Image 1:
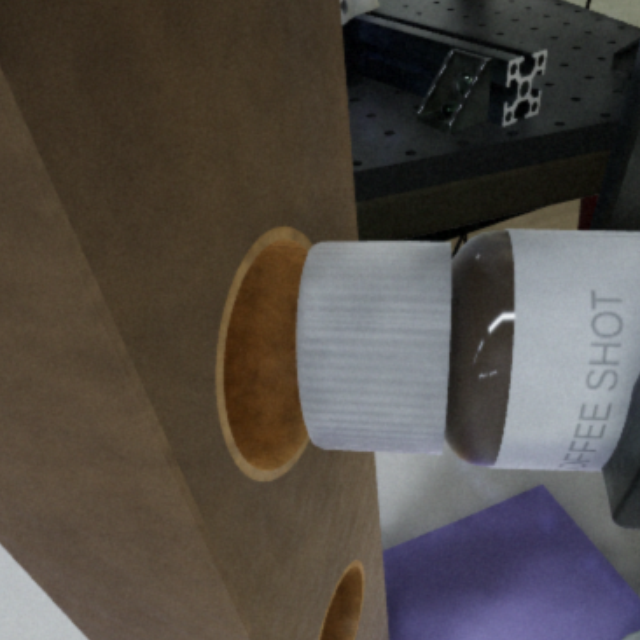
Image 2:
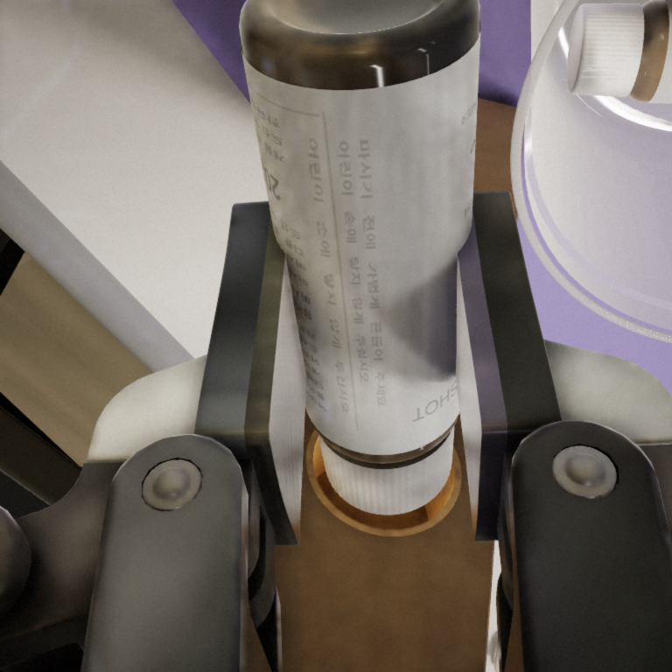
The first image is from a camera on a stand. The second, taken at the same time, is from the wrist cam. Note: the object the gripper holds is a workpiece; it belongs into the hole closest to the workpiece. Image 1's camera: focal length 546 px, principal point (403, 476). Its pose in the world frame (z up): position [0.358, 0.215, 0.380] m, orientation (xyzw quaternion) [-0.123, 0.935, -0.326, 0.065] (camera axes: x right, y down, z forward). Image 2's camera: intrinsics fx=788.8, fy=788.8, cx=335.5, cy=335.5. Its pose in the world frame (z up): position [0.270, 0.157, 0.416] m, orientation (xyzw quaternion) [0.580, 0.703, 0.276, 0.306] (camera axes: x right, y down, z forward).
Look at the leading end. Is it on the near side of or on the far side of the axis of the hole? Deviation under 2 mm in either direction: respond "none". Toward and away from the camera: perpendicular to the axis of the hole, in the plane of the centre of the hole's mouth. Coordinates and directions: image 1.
none
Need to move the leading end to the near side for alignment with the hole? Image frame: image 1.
No
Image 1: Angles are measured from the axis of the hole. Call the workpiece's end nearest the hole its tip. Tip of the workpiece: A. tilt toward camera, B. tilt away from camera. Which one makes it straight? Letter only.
B
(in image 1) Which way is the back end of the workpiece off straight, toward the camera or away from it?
Away from the camera, by 11°.
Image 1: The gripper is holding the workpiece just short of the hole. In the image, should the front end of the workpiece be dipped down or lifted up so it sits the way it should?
up
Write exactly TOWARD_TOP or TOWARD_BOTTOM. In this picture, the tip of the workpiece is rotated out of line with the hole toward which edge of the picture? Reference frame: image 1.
TOWARD_BOTTOM
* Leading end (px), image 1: (316, 349)
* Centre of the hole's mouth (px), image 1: (285, 360)
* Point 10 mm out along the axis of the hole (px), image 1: (371, 374)
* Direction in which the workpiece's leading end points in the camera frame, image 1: [-1.00, -0.03, 0.03]
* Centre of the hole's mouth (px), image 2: (384, 463)
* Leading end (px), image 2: (388, 462)
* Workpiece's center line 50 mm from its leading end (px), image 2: (372, 222)
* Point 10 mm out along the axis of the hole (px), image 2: (395, 431)
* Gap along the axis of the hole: 4 mm
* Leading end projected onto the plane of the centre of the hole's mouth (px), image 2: (383, 475)
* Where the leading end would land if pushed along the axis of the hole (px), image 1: (281, 344)
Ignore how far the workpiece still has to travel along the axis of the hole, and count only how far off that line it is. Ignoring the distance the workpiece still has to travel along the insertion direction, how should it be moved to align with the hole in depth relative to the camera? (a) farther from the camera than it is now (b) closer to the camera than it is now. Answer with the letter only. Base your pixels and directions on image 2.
a
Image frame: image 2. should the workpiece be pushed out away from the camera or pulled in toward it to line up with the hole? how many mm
pushed out away from the camera, 2 mm
